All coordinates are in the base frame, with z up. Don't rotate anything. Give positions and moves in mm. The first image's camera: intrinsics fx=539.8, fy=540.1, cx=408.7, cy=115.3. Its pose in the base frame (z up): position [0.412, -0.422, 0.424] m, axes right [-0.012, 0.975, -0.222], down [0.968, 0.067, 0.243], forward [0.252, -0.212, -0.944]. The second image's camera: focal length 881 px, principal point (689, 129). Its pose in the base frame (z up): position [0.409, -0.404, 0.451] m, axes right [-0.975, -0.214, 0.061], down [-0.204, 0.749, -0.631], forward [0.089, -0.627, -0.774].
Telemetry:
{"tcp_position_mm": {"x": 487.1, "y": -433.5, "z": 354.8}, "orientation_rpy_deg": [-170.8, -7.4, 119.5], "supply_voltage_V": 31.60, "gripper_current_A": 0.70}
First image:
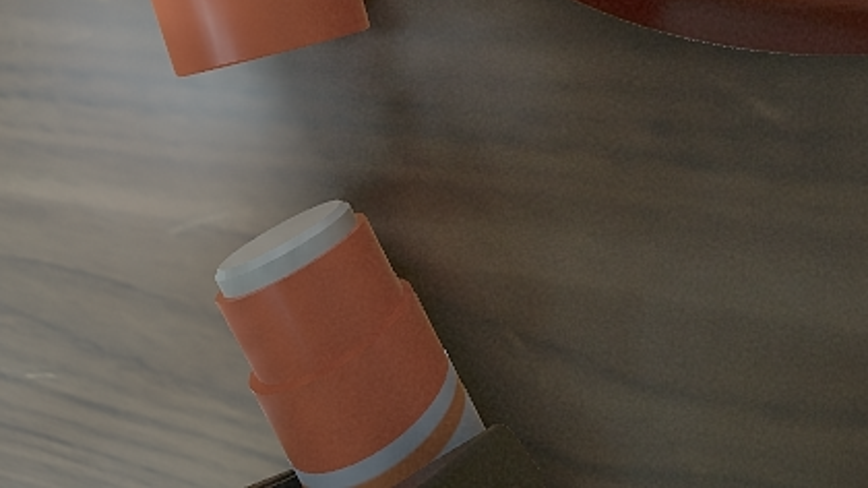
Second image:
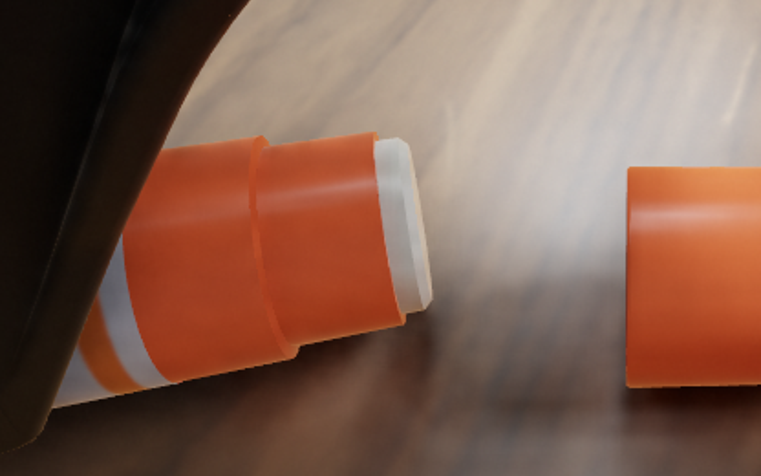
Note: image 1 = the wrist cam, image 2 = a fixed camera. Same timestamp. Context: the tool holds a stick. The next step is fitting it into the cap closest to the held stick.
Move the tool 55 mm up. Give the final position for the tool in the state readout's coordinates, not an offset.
{"x": 487.1, "y": -433.5, "z": 409.8}
